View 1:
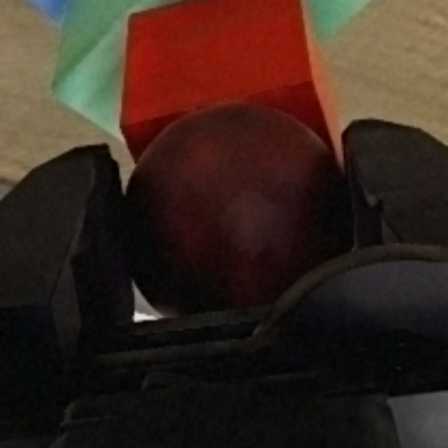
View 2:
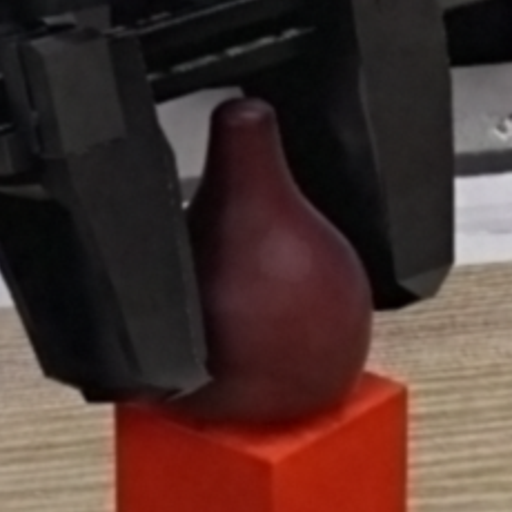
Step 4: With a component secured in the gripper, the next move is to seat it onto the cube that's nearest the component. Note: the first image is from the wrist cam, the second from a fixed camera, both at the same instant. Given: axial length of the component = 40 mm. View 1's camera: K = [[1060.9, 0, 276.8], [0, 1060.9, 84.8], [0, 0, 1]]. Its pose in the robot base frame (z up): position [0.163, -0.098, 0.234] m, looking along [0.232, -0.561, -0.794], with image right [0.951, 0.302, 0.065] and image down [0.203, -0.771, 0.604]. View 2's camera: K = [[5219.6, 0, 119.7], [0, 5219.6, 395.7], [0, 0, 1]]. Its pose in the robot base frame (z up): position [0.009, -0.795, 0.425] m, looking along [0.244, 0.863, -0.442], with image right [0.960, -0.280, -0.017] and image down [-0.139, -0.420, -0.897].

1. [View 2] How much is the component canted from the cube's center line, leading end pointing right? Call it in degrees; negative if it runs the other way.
2.0
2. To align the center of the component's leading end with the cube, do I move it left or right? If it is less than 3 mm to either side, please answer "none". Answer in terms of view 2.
none
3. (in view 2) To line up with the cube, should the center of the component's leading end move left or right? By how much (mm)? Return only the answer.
right, 0.6 mm
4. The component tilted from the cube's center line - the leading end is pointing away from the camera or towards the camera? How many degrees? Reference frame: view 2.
towards, 3.5°
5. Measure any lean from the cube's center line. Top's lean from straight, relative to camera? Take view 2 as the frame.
3.5° away from the camera.
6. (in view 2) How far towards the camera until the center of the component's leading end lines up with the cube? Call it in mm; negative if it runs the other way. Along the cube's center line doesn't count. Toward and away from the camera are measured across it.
-0.3
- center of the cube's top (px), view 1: (239, 174)
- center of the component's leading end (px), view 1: (235, 181)
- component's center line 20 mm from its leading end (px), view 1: (241, 276)
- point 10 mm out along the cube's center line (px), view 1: (241, 222)
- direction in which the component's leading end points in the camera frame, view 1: [-0.07, -0.55, 0.83]
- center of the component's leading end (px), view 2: (254, 381)
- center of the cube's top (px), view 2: (258, 391)
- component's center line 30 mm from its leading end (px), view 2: (245, 171)
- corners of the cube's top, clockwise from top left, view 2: (106, 400), (245, 326), (411, 383), (274, 460)
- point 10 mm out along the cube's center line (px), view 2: (258, 324)
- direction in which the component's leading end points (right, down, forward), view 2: [0.05, 0.92, 0.38]
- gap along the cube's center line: 1.6 mm
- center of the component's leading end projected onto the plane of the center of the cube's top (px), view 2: (254, 392)
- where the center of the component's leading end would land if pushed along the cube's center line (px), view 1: (235, 174)
